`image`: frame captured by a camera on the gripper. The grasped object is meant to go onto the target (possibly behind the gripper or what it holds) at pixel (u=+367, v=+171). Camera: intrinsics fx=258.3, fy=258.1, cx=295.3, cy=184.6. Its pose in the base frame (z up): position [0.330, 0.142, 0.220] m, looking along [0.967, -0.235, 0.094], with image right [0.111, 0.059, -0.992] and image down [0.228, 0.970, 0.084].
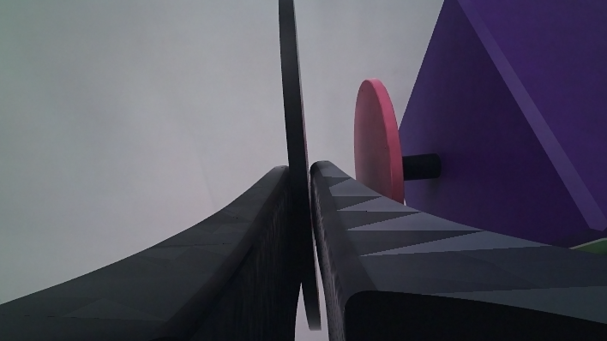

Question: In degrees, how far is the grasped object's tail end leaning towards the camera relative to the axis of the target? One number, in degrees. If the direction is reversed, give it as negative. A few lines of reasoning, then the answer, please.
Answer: If it were straight, the grasped object would be seen about 92° from end-on
It's seen about 90° from end-on
Its tail end leans 92 - 90 = 2° nearer to the camera, so its leading end points further from the camera
So: 2

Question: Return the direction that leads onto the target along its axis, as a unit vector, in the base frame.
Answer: [0.00, 0.00, -1.00]

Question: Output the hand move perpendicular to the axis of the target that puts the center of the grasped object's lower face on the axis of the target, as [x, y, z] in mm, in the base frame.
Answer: [-3.2, 7.6, 0.0]

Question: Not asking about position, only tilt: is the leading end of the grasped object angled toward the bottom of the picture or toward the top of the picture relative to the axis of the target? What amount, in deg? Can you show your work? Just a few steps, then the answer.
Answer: Leading end at (308, 164)
10 mm back along its center line: (288, 165)
If it were straight, that would be at (288, 166)
The difference has a component of 0.1 px toward the top of the picture
At about 1.93 px/mm, that's 0.1 / 1.93 = 0.1 mm
Its tail end leans asin(0.1 / 10) = 1° that way, so its leading end points toward the bottom of the picture
So: down, 1°

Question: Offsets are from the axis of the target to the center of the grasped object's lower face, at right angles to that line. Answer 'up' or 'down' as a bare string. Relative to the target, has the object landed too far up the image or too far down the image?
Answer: up

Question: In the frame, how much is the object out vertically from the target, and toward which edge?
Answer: 6.3 mm, toward the top edge

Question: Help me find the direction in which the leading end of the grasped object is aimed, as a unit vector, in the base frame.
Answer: [0.03, -0.01, -1.00]

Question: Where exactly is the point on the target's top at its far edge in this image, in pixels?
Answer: (355, 171)

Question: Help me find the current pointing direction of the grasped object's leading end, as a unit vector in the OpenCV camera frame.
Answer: [0.99, -0.08, -0.06]

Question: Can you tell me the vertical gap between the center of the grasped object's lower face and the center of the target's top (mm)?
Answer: 28.6 mm

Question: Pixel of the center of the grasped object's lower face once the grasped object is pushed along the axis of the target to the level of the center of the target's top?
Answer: (364, 159)
